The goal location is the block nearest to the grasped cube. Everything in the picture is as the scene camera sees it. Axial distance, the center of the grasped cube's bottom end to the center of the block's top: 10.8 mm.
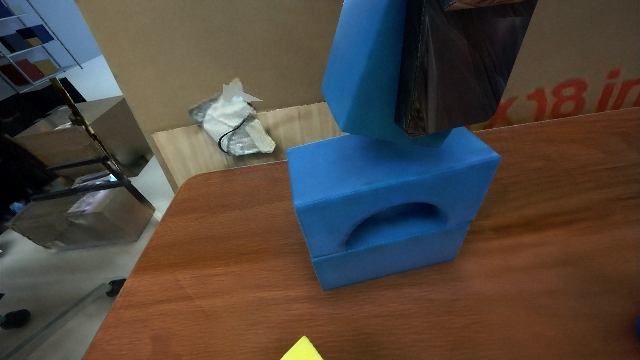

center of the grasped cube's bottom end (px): (374, 117)
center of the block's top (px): (380, 151)
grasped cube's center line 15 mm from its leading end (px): (397, 64)
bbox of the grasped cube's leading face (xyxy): [319, 90, 440, 150]
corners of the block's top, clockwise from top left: (285, 148), (445, 109), (505, 156), (292, 208)
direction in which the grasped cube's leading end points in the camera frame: [-0.26, 0.77, 0.58]
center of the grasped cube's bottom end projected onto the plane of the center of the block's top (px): (374, 146)
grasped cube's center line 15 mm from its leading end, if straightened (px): (374, 65)

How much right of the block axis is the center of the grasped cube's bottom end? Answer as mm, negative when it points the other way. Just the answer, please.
-1.7

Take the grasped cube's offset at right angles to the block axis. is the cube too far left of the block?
yes

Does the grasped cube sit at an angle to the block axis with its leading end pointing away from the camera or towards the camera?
towards

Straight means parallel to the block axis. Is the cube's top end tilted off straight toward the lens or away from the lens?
Away from the lens, 11 degrees.

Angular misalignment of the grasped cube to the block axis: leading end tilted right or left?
left

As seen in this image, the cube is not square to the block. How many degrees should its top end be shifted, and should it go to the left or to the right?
23 degrees, to the left

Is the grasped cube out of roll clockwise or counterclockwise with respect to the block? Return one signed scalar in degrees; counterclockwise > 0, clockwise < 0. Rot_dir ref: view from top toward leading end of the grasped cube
0

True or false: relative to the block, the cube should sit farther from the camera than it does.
False

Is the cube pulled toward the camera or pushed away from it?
pushed
